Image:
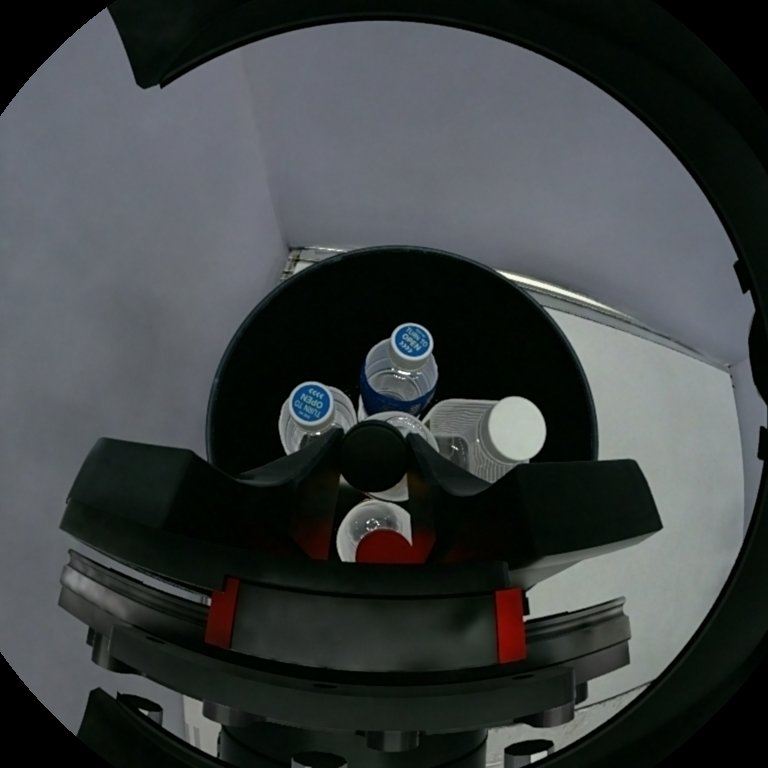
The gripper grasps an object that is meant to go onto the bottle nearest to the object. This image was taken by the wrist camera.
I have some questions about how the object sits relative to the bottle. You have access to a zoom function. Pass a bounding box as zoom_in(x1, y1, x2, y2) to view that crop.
zoom_in(300, 390, 470, 560)
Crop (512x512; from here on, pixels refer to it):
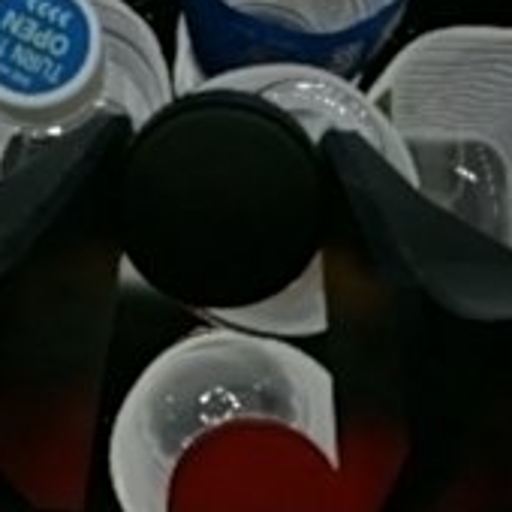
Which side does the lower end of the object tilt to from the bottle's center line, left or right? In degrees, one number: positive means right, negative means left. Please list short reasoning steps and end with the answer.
Lower end at (222, 189)
10 mm back along its center line: (219, 207)
If it were straight, that would be at (224, 179)
The difference has a component of 4.4 px left
At about 7.39 px/mm, that's 4.4 / 7.39 = 0.6 mm
Its rear end leans asin(0.6 / 10) = 3° that way, so its lower end points right
Final answer: 3
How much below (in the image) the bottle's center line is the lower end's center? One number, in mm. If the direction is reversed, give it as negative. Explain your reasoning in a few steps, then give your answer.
Lower end at (222, 189), bottle at (309, 148)
Gap along the axis ≈ 20.9 mm
Pushed straight on, it lands at (218, 207)
Its miss has a component of 59.1 px toward the bottom of the picture
Scale that way ≈ 5.86 px/mm
Offset = 59.1 / 5.86 = 10.1 mm
Final answer: 10.1
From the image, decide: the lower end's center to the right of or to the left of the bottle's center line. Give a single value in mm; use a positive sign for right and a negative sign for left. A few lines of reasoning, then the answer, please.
Lower end at (222, 189), bottle at (309, 148)
Gap along the axis ≈ 20.9 mm
Pushed straight on, it lands at (218, 207)
Its miss has a component of 91.4 px left
Scale that way ≈ 5.95 px/mm
Offset = 91.4 / 5.95 = 15.4 mm
Final answer: -15.4
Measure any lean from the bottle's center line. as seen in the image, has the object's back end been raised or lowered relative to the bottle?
it's been lowered.
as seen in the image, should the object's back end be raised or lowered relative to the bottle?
it should be raised.
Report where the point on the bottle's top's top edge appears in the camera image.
(308, 78)
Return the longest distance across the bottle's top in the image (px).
146 px
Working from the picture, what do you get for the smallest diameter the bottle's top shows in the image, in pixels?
141 px
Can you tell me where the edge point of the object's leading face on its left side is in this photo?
(119, 186)
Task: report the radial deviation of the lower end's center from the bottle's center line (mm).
18.4 mm
